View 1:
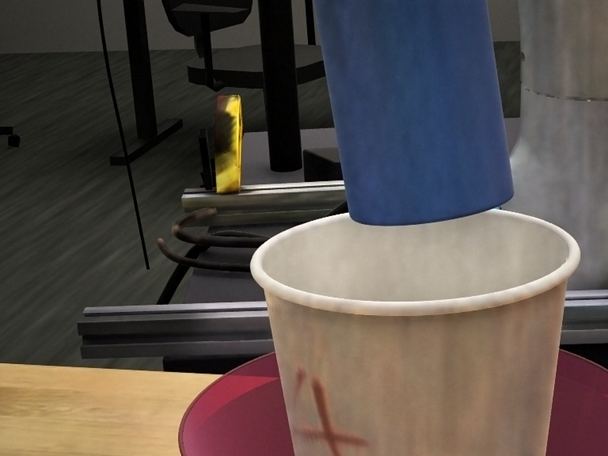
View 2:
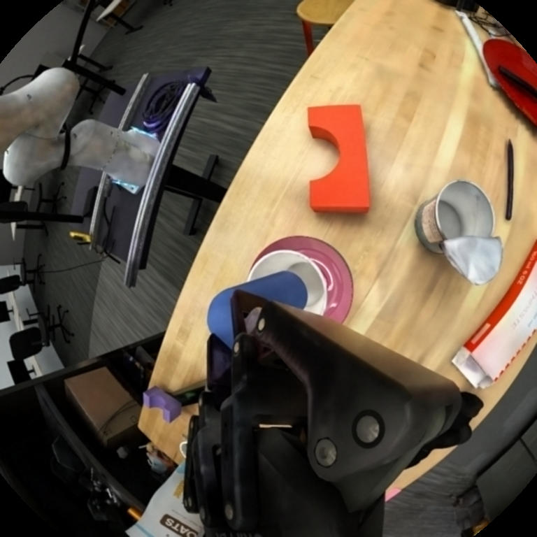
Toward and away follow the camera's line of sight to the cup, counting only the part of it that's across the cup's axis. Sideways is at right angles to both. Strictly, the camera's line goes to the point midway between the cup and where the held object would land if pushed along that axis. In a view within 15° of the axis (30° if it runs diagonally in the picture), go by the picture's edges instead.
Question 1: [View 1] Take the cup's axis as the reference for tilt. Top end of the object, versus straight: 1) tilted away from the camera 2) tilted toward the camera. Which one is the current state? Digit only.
1

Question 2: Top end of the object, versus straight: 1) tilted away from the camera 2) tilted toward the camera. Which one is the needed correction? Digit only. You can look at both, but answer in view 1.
2

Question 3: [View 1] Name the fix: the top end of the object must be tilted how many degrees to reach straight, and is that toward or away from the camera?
5.3 degrees toward the camera

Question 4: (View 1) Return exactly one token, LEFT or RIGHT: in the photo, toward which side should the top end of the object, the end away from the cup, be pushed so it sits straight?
RIGHT

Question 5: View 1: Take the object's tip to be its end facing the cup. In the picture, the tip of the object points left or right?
right

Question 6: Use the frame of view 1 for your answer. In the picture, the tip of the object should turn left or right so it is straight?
left

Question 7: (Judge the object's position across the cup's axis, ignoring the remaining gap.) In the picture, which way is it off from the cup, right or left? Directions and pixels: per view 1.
right

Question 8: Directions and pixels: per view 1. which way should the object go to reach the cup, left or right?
left

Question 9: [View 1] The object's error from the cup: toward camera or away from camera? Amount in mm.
Toward camera, 3.2 mm.

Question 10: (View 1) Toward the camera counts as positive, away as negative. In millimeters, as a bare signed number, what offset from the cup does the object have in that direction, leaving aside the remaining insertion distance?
3.2

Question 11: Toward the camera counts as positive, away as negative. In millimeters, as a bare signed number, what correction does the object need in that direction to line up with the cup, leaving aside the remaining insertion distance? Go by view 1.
-3.2
